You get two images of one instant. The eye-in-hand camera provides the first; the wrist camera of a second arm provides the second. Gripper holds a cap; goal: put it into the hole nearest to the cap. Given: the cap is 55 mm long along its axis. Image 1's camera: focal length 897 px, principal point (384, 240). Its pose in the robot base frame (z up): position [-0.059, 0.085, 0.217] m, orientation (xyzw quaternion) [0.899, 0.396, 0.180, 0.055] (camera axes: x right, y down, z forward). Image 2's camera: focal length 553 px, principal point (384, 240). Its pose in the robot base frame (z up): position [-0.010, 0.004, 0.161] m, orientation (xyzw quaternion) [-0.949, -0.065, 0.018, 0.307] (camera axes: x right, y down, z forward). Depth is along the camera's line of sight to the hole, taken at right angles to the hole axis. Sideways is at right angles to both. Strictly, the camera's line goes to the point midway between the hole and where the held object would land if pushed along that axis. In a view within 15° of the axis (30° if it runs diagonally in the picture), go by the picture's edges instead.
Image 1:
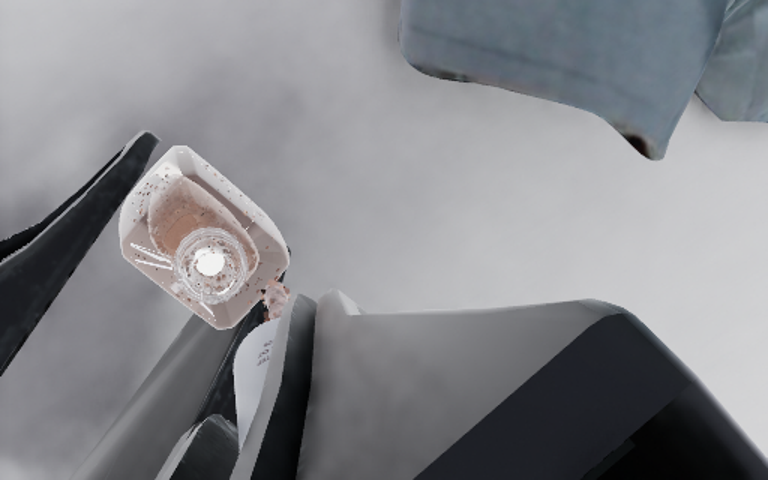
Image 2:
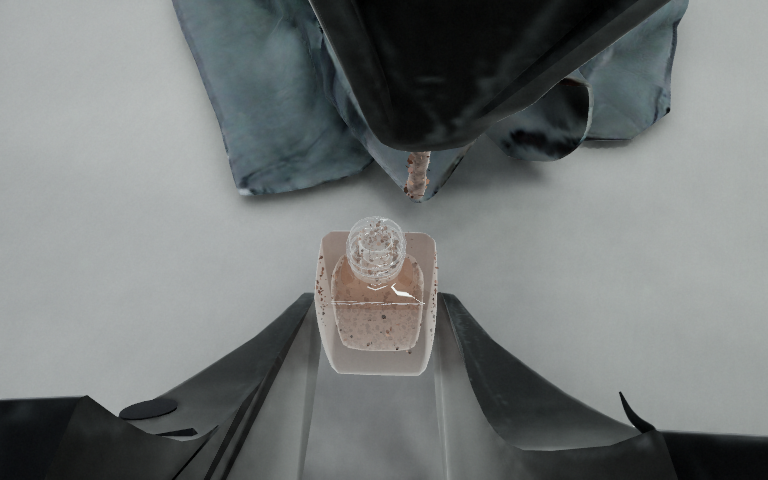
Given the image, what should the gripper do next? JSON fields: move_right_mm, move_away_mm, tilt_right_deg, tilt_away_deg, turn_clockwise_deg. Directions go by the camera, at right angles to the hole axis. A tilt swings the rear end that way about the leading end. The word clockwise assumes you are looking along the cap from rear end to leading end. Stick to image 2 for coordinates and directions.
{"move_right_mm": -7.0, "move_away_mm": -5.2, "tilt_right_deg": -1, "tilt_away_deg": 8, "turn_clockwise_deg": 0}
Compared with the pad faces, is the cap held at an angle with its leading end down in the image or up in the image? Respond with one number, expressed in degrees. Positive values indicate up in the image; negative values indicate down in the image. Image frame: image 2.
1
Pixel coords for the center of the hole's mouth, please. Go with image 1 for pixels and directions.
(213, 272)
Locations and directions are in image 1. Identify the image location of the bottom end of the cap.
(273, 287)
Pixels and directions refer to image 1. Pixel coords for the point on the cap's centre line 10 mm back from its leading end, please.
(278, 314)
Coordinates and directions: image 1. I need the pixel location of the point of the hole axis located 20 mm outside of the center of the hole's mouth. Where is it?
(227, 311)
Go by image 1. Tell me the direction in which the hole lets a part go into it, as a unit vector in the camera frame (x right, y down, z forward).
[-0.28, -0.24, 0.93]
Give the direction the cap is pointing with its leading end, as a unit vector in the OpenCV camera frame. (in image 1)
[-0.19, -0.36, 0.92]
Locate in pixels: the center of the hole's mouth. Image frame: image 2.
(375, 236)
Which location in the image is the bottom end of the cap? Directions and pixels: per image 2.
(413, 193)
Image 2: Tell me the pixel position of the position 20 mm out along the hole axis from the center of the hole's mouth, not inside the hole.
(374, 165)
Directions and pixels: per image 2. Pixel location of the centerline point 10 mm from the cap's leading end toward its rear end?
(417, 162)
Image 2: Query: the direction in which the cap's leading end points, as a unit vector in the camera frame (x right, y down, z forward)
[-0.01, 0.46, 0.89]
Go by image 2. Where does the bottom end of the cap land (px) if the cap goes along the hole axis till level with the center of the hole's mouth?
(411, 216)
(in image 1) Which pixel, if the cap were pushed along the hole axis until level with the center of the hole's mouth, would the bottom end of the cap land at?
(266, 274)
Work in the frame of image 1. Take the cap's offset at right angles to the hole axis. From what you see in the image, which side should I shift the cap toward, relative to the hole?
The left
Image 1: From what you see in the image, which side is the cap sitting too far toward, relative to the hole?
The right
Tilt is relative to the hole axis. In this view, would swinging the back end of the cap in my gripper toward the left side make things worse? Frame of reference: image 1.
Yes
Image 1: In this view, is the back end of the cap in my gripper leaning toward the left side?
Yes
